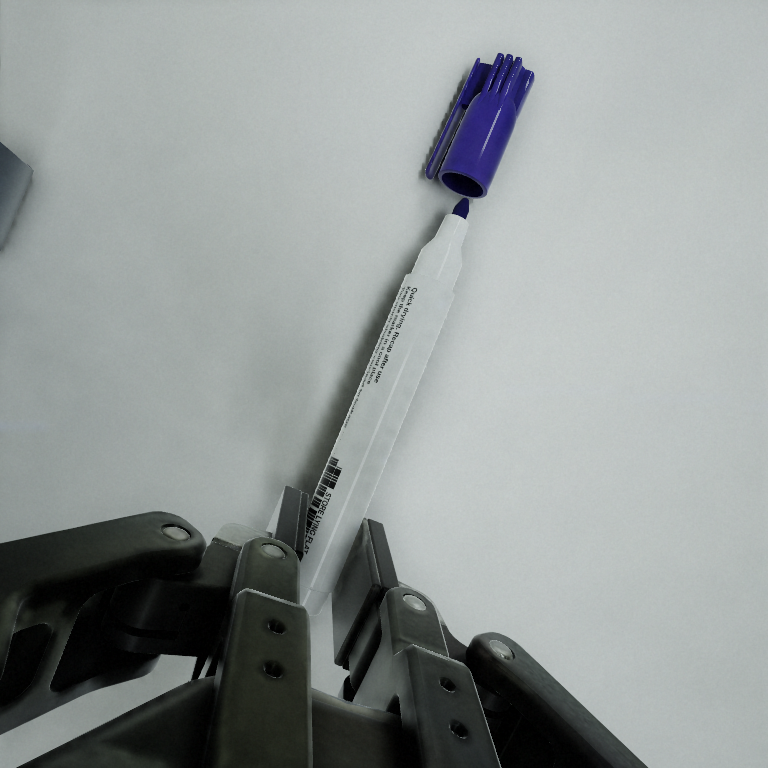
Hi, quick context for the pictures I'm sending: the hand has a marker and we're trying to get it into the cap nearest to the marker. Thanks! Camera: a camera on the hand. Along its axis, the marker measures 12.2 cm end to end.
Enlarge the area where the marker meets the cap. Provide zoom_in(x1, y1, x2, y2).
zoom_in(400, 160, 550, 310)
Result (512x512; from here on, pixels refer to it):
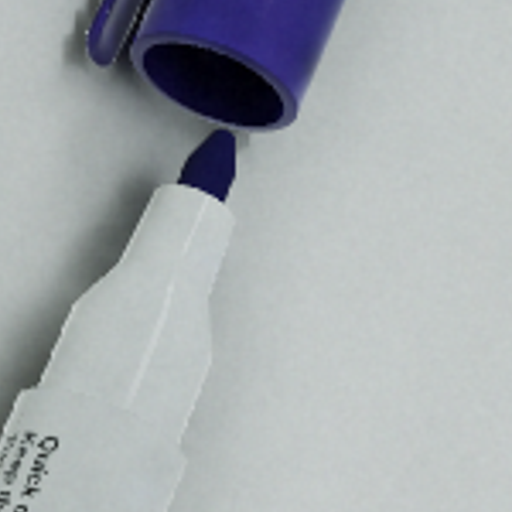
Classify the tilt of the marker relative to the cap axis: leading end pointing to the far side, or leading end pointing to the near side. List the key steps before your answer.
Leading end at (226, 130)
30 mm back along its center line: (94, 448)
If it were straight, that would be at (87, 454)
The difference has a component of 6.8 px to the near side
At about 2.61 px/mm, that's 6.8 / 2.61 = 2.6 mm
Its rear end leans asin(2.6 / 30) = 5° that way, so its leading end points to the far side
Answer: Far side
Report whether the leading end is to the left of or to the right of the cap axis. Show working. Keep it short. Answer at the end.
Leading end at (226, 130), cap at (212, 85)
Gap along the axis ≈ 4.7 mm
Pushed straight in, it lands at (248, 80)
Its miss has a component of 30.2 px right
Scale that way ≈ 11.67 px/mm
Offset = 30.2 / 11.67 = 2.6 mm
Answer: Right
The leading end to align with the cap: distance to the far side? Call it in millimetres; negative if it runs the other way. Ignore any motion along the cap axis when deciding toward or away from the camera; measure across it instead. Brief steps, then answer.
Leading end at (226, 130), cap at (212, 85)
Gap along the axis ≈ 4.7 mm
Pushed straight in, it lands at (248, 80)
Its miss has a component of 18.8 px to the near side
Scale that way ≈ 4.92 px/mm
Offset = 18.8 / 4.92 = 3.8 mm
Answer: 3.8
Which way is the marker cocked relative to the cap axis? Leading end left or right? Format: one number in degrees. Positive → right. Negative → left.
-1
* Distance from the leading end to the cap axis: 4.6 mm
